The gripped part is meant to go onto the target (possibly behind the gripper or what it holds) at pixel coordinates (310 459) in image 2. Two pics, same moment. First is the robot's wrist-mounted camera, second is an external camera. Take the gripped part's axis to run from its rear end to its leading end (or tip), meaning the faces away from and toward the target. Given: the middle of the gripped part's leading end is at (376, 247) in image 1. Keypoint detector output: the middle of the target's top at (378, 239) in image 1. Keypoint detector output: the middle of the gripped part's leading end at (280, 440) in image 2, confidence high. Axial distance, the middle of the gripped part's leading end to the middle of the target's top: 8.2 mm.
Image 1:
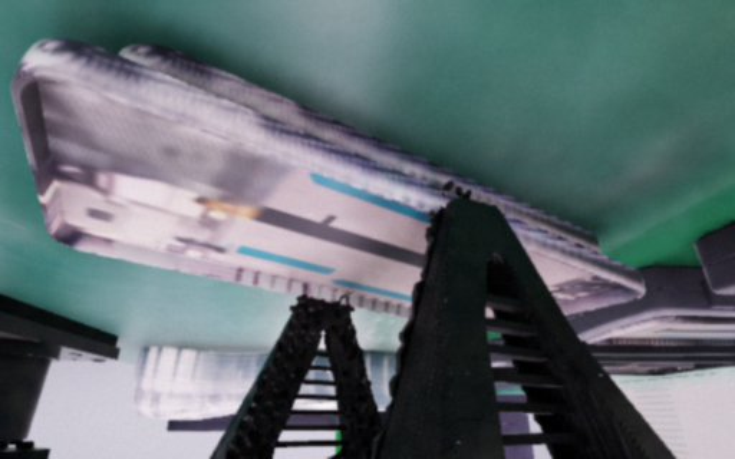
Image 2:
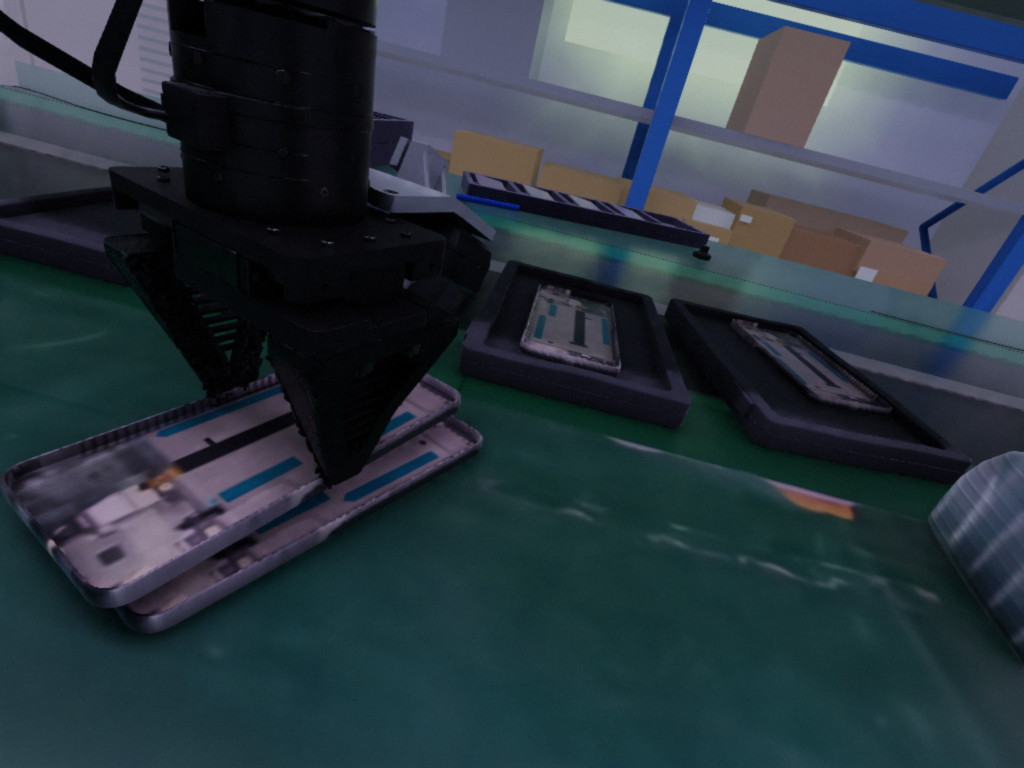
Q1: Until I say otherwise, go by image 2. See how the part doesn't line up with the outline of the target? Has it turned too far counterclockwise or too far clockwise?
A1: counterclockwise
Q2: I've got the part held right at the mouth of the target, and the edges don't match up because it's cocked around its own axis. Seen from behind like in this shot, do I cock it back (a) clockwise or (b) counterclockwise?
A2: a
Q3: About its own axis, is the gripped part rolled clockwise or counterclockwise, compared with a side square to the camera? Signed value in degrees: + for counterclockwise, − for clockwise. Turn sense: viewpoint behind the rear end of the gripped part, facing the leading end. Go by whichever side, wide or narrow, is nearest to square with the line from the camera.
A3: 33
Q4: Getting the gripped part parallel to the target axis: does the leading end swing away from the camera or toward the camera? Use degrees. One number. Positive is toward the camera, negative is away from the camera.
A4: 2
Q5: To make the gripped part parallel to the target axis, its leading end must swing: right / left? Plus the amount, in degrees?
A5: Left, 3°
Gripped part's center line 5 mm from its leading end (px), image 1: (376, 262)
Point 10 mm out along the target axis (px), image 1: (378, 267)
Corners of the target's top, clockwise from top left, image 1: (106, 52), (612, 255), (462, 298), (86, 220)
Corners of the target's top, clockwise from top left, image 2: (39, 491), (394, 376), (490, 438), (136, 631)
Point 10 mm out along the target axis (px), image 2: (311, 441)
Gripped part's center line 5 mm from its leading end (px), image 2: (280, 431)
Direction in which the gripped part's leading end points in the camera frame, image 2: [-0.18, 0.85, 0.50]
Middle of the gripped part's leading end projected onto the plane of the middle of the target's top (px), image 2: (280, 455)
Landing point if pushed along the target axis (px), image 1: (376, 223)
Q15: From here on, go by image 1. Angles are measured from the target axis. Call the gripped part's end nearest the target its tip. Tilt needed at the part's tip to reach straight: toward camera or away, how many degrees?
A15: Toward, 2°
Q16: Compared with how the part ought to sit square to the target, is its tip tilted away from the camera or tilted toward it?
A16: Away from the camera
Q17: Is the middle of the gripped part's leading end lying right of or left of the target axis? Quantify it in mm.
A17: Left, 0.6 mm
